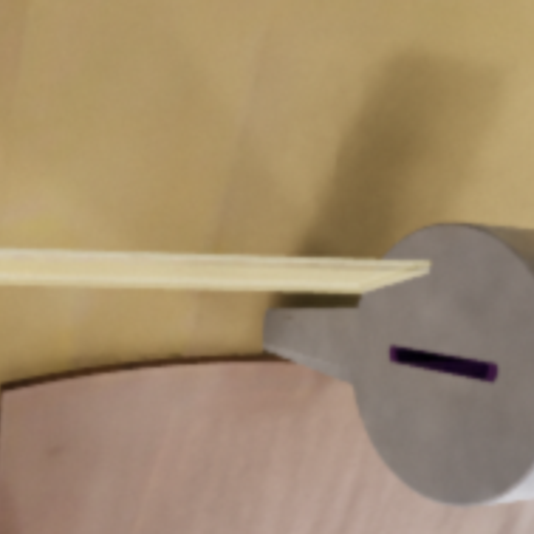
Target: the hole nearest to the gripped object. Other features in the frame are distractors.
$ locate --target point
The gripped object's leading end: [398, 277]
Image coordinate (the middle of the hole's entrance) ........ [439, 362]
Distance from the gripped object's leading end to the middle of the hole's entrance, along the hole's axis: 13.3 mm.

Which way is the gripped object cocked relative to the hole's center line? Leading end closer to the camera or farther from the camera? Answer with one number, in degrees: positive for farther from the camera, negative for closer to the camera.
-11
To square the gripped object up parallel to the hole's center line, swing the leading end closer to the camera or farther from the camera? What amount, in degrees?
Farther, 11°
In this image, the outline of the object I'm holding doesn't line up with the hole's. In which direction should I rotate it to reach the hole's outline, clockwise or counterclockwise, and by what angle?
Clockwise, 13°.
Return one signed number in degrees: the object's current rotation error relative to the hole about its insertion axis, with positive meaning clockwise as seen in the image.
-13
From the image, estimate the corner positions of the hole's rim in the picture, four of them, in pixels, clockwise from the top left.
[396, 347], [488, 363], [487, 380], [395, 361]
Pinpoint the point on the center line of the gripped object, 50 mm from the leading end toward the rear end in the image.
[195, 271]
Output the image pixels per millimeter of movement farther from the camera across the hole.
3.1
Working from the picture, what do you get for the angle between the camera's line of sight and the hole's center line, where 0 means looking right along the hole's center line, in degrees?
45°
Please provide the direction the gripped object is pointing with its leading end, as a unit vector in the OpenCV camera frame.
[0.96, 0.02, 0.28]
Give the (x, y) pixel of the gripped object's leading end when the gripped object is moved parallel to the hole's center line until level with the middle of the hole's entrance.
[439, 279]
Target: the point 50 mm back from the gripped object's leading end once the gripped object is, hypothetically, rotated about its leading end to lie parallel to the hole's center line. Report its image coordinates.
[212, 269]
